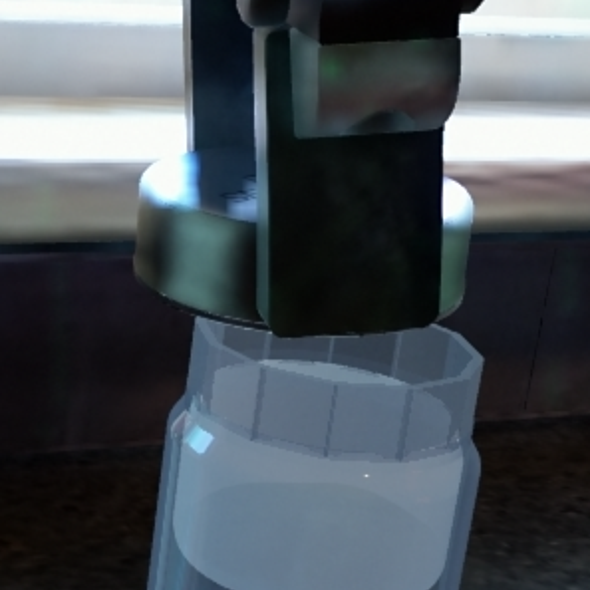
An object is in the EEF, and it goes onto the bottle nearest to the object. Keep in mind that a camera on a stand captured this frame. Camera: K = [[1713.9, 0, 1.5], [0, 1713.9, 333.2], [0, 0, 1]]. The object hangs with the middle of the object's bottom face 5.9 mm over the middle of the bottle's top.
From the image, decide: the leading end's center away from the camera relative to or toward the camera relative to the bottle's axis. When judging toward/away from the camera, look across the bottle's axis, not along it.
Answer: away
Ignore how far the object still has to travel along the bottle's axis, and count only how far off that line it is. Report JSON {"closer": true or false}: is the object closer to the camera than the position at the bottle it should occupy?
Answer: {"closer": false}
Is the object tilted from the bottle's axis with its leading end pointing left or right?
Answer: right
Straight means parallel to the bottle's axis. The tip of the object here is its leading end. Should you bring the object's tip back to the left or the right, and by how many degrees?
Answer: The left, 3°
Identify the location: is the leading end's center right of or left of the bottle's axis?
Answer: left
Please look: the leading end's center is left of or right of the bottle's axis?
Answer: left
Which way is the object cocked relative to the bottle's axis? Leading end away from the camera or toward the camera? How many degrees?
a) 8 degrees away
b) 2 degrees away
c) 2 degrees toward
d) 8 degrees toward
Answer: b
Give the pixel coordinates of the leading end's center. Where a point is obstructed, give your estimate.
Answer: (296, 281)
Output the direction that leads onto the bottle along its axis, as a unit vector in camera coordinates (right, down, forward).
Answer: [-0.08, 0.94, 0.32]
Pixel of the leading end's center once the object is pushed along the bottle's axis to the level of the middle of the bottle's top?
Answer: (290, 322)
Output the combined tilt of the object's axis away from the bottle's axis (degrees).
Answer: 4 degrees
